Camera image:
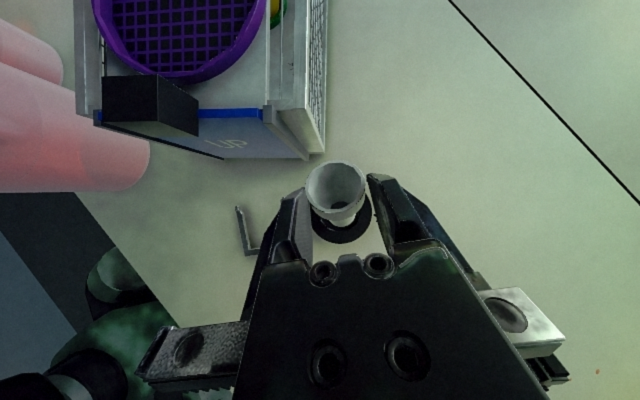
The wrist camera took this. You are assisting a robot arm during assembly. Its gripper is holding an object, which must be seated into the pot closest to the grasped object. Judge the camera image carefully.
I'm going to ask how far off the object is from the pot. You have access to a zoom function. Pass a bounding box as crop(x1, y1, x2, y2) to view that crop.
crop(290, 160, 400, 270)
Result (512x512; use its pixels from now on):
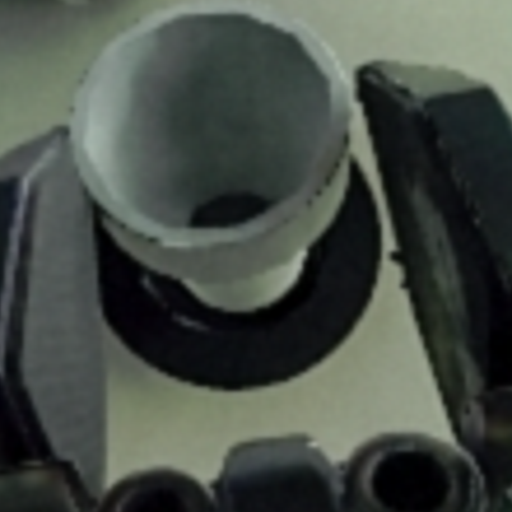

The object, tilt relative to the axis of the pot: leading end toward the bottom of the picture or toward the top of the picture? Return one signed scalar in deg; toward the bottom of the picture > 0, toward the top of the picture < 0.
27

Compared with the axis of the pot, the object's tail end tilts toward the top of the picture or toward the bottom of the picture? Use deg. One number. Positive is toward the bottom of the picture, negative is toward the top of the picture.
-27

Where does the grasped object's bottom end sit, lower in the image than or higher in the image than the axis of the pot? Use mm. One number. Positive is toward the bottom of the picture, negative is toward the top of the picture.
1

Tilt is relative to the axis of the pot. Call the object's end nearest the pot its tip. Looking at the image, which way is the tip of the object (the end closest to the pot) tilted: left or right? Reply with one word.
right

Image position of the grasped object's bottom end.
[239, 250]

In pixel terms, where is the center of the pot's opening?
[229, 242]

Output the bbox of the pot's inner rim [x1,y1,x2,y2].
[139, 152, 321, 332]

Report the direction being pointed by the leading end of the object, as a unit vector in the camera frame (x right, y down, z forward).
[0.18, 0.42, 0.89]

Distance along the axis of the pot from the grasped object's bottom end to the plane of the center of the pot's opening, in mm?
Can't tell exactly when looking along the axis: about 4 to 21 mm. A look from the side would settle it.

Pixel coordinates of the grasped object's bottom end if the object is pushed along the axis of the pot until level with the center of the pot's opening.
[239, 245]

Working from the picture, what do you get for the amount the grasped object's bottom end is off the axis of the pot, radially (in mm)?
2 mm
